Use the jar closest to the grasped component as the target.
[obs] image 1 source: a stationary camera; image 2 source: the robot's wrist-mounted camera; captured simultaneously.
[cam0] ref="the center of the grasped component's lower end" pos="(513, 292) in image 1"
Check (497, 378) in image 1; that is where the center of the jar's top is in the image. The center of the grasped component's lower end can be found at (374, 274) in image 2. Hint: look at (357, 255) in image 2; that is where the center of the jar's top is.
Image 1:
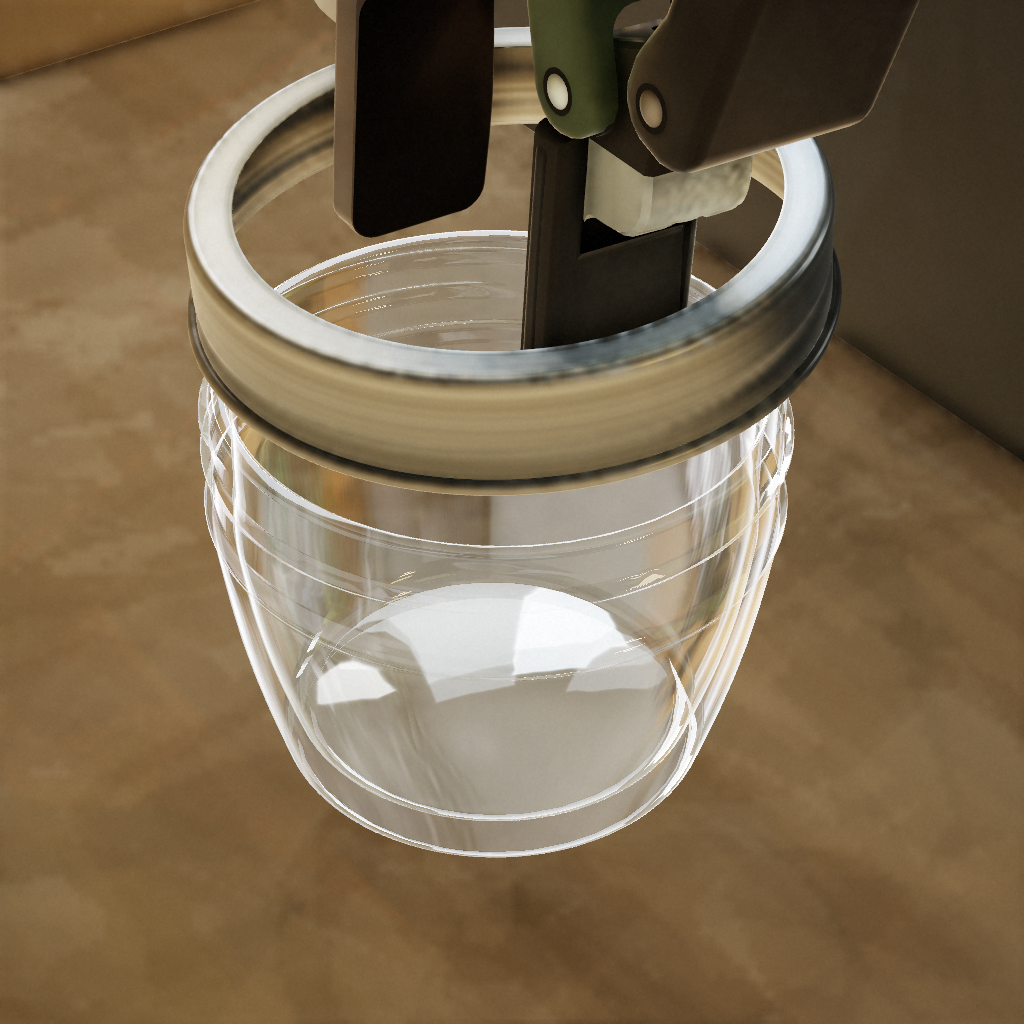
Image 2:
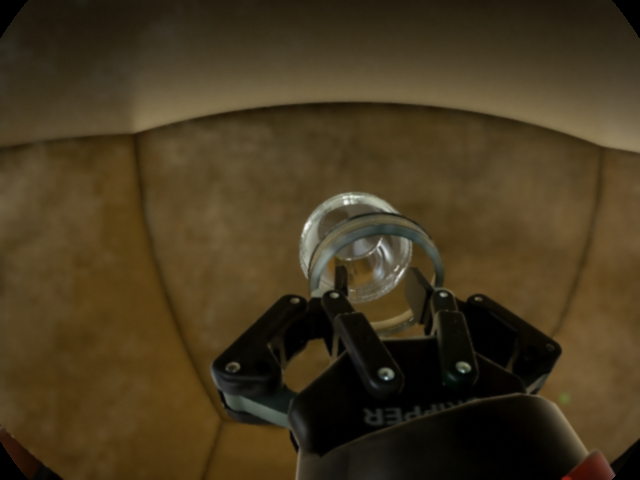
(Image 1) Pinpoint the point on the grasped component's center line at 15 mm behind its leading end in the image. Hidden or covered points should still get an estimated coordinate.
(507, 199)

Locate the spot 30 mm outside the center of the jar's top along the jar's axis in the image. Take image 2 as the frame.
(361, 275)

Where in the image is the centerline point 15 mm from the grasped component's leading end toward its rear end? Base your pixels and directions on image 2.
(378, 288)

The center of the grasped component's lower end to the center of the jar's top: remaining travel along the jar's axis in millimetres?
21.4 mm

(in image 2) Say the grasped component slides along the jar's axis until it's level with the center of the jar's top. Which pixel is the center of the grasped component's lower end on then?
(370, 261)

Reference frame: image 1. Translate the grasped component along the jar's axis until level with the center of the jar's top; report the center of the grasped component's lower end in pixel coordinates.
(511, 422)

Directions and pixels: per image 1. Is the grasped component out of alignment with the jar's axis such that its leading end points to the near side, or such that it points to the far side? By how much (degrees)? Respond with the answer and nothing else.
Far side, 2.7°

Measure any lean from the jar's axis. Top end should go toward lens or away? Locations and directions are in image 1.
away

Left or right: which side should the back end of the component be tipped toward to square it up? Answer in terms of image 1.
Right

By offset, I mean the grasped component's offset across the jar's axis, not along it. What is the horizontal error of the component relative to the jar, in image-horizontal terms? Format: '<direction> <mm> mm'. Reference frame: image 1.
right 2.1 mm

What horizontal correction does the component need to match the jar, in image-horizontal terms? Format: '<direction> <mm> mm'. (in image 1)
left 2.1 mm

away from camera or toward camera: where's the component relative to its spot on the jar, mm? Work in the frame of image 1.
toward camera, 10.7 mm

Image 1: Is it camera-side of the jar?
Yes.
